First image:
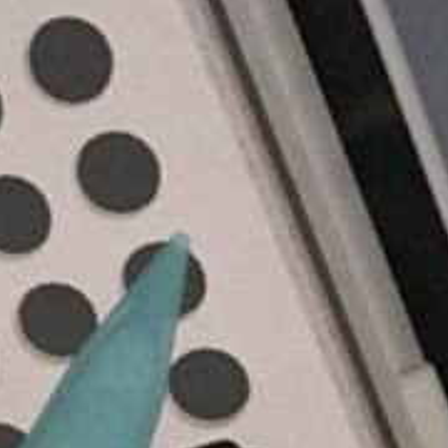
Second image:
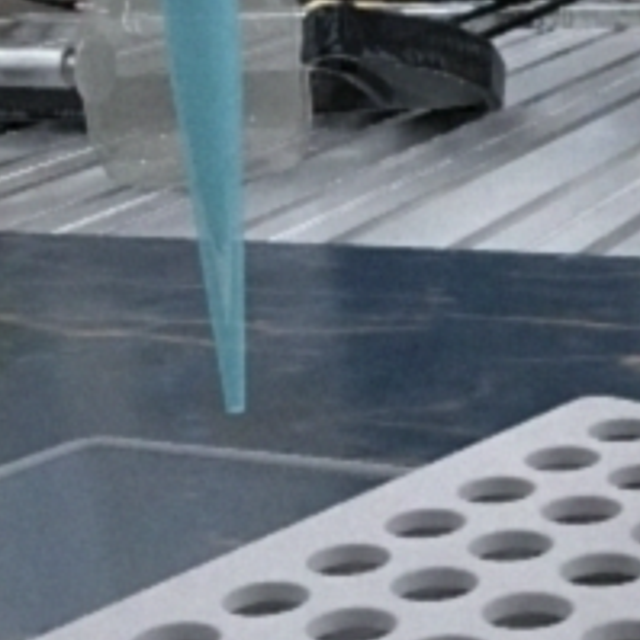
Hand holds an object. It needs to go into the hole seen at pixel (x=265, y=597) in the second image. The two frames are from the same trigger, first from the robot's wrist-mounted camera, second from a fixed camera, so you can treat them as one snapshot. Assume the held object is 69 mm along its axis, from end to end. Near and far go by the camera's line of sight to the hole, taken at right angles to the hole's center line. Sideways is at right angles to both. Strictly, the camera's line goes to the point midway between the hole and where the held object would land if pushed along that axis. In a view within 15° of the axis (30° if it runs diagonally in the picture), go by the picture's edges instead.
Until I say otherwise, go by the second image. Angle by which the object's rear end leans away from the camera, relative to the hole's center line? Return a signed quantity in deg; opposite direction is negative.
0
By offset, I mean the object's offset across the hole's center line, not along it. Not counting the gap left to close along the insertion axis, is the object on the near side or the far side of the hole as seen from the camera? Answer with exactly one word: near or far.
far
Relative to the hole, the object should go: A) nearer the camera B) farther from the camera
A
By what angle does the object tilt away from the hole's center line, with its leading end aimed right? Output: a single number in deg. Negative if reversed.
-1
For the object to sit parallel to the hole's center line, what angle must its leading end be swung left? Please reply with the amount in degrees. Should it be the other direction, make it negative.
-1
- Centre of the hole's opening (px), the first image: [116, 175]
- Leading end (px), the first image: [180, 241]
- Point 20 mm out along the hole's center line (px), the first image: [74, 233]
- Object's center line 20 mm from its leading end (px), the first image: [142, 324]
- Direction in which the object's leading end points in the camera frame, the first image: [0.17, -0.36, 0.92]
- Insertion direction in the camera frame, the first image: [0.16, -0.34, 0.93]
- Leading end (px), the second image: [235, 409]
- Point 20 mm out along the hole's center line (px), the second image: [241, 382]
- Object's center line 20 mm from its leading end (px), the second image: [215, 188]
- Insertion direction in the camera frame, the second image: [0.08, 0.94, 0.34]
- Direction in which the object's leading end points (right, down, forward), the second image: [0.06, 0.94, 0.33]
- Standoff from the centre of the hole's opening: 15 mm
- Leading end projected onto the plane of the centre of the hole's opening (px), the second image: [253, 566]
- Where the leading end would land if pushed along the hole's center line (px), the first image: [201, 196]
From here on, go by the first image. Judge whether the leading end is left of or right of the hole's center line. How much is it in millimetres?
7 mm right
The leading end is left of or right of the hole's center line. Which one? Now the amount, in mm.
7 mm right
